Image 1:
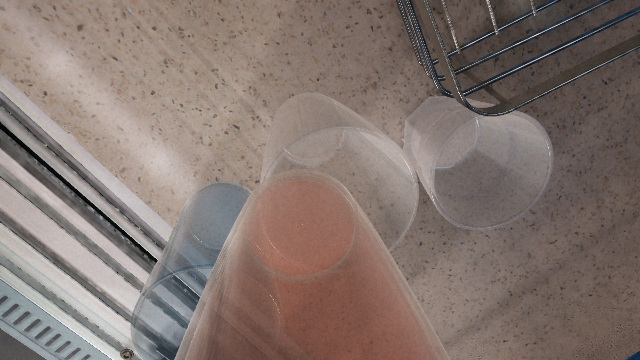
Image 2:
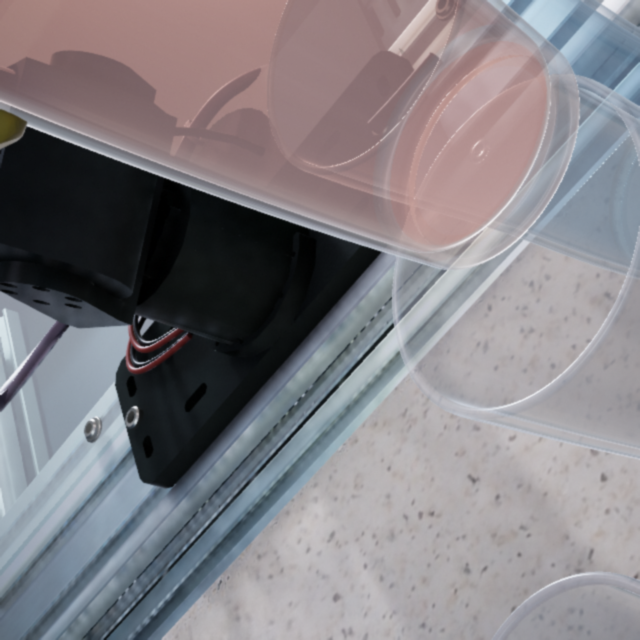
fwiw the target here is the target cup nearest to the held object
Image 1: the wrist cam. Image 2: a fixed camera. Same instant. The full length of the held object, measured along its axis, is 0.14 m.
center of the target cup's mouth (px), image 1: (340, 204)
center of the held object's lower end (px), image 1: (300, 222)
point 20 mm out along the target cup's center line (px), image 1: (348, 223)
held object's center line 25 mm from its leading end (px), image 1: (302, 248)
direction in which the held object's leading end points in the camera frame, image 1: [-0.07, -0.38, 0.92]
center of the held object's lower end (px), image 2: (489, 155)
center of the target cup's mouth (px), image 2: (510, 243)
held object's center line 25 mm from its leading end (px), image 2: (412, 113)
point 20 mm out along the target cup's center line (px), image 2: (447, 216)
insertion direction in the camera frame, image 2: [0.77, 0.27, 0.58]
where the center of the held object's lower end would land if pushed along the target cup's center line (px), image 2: (503, 162)
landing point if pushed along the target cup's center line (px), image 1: (299, 218)

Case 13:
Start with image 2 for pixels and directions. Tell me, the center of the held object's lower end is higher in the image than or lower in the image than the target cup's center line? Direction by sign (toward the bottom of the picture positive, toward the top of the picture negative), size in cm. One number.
-1.7

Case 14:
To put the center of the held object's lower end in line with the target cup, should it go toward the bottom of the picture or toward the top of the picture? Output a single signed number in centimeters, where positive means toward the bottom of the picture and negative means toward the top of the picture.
1.7

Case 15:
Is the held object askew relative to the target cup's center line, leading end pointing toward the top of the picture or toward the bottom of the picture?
down

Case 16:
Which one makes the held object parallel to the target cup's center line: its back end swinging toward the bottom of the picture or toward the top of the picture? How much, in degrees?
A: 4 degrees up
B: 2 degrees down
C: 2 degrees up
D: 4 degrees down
D

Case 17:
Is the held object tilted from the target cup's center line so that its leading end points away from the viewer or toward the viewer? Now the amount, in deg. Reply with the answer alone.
1 degree toward

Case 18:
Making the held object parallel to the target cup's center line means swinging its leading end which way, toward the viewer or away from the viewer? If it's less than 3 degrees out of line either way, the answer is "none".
none

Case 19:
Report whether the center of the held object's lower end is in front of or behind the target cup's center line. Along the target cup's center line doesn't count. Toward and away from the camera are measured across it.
behind

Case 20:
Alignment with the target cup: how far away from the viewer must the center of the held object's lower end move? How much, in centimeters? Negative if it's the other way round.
-1.4

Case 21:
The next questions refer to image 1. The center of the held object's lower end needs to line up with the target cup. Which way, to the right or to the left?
right
